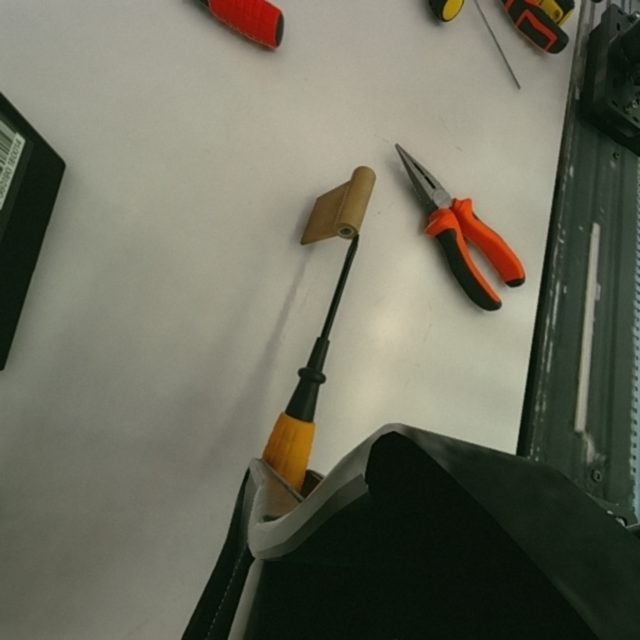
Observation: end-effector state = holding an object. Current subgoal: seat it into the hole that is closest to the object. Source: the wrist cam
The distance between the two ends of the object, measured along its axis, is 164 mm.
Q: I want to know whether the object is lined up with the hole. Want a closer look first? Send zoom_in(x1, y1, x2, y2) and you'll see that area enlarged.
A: zoom_in(300, 190, 400, 290)
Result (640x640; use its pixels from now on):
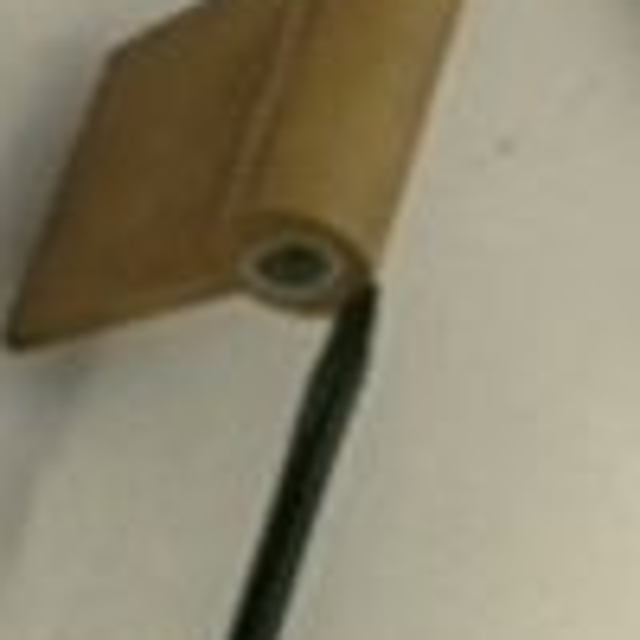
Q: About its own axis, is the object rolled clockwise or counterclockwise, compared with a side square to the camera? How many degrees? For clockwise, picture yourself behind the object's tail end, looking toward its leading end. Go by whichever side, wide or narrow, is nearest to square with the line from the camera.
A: Hard to tell from this view: somewhere between 41° clockwise and 6° clockwise. A closer look or another angle would help.
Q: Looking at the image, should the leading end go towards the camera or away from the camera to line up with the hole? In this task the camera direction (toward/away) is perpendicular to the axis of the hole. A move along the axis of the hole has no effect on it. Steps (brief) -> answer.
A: Leading end at (362, 294), hole at (293, 266)
Gap along the axis ≈ 1.7 mm
Pushed straight in, it lands at (367, 279)
Its miss has a component of 11.1 px towards the camera
Scale that way ≈ 6.41 px/mm
Offset = 11.1 / 6.41 = 1.7 mm
Answer: Away
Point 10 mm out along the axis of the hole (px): (264, 354)
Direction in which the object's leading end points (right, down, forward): [0.31, -0.92, 0.24]
